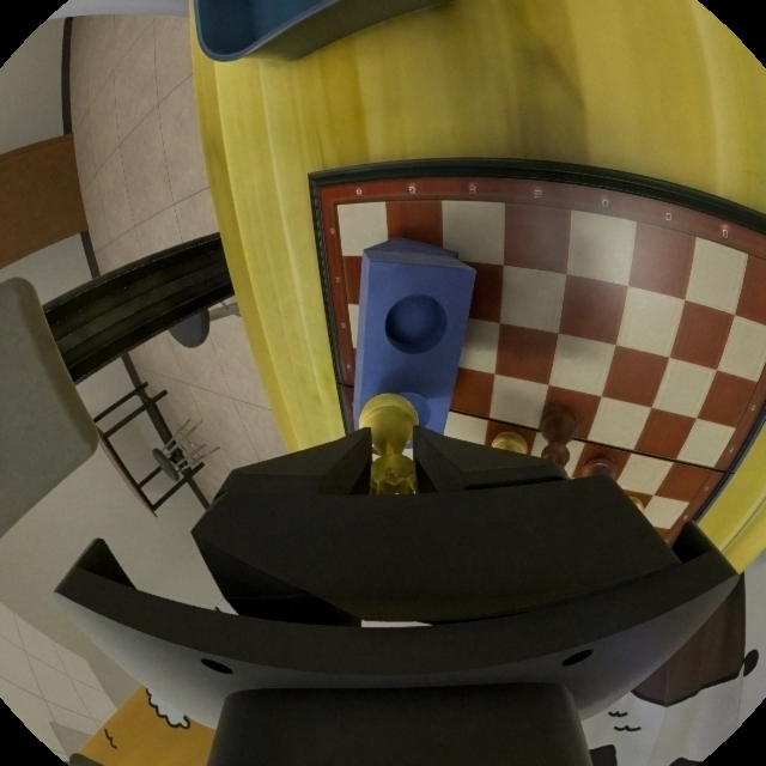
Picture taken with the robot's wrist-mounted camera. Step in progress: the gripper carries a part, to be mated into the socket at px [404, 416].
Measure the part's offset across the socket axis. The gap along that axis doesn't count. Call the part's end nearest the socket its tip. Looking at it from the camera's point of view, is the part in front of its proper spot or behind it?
front
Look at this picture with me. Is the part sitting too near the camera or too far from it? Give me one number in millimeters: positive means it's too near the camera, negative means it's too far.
+17 mm
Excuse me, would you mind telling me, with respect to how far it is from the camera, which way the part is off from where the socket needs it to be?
Too near the camera
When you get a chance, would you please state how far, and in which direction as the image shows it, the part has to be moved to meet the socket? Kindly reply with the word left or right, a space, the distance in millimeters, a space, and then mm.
right 7 mm
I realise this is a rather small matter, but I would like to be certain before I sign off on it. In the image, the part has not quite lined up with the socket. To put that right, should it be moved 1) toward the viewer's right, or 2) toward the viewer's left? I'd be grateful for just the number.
1
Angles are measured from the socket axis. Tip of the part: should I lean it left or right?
Left.
